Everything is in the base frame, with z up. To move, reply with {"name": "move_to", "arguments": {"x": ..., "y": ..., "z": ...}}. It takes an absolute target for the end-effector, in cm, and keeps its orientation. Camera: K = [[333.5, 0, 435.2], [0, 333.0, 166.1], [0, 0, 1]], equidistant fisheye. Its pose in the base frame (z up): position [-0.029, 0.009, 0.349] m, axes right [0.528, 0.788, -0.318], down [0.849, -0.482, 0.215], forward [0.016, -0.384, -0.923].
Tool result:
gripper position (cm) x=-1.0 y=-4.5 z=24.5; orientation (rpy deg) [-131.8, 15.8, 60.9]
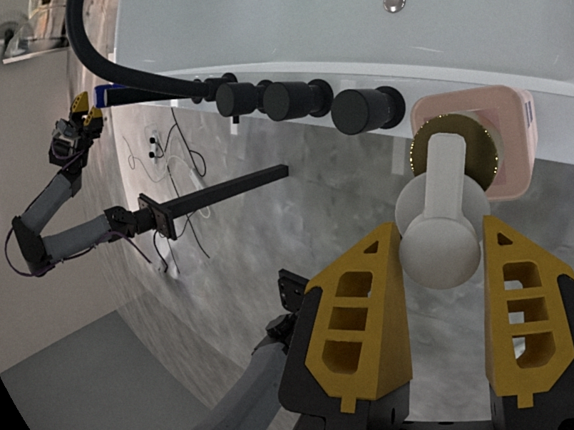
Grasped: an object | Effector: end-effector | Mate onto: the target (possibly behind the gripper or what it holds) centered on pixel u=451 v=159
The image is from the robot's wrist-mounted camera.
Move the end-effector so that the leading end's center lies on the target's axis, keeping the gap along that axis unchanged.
{"name": "move_to", "arguments": {"x": -2.9, "y": -3.1, "z": 24.5}}
